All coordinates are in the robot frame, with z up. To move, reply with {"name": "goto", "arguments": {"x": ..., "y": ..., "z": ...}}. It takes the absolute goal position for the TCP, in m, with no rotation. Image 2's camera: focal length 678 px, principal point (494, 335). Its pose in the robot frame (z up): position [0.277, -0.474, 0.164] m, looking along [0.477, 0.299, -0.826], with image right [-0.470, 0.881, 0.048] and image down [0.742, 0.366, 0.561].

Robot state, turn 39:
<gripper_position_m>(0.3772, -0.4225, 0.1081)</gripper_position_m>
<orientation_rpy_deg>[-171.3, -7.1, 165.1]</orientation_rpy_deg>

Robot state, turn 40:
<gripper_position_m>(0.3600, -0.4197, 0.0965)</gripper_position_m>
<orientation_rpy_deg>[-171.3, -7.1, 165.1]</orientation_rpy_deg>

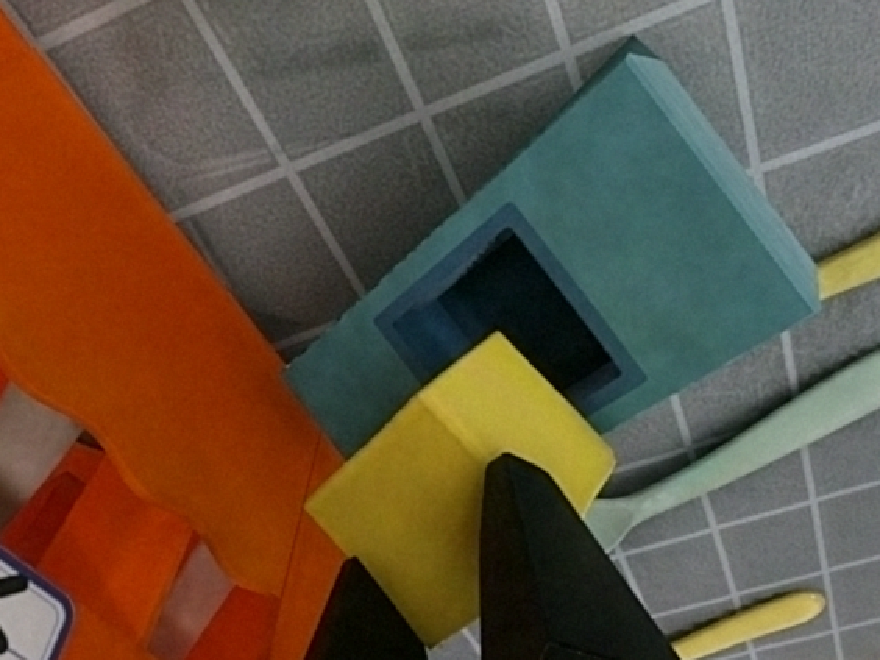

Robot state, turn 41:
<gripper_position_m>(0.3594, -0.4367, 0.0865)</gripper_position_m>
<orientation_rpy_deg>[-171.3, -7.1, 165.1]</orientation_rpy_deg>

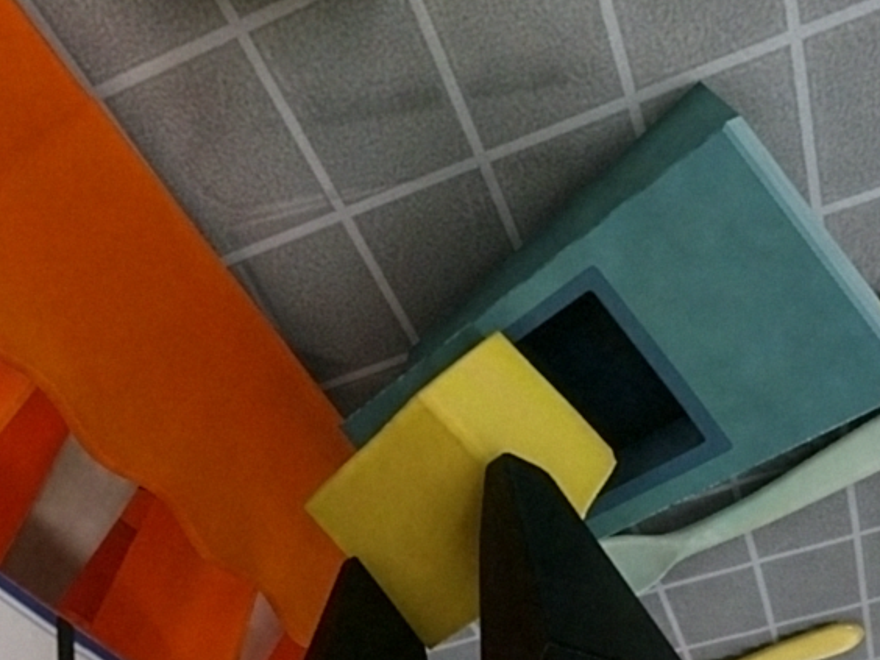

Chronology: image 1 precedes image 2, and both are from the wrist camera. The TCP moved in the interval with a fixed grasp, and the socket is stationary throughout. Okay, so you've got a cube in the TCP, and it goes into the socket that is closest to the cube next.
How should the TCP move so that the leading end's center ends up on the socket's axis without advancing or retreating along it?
{"name": "goto", "arguments": {"x": 0.3455, "y": -0.4294, "z": 0.0906}}

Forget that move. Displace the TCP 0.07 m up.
{"name": "goto", "arguments": {"x": 0.3594, "y": -0.4367, "z": 0.1565}}
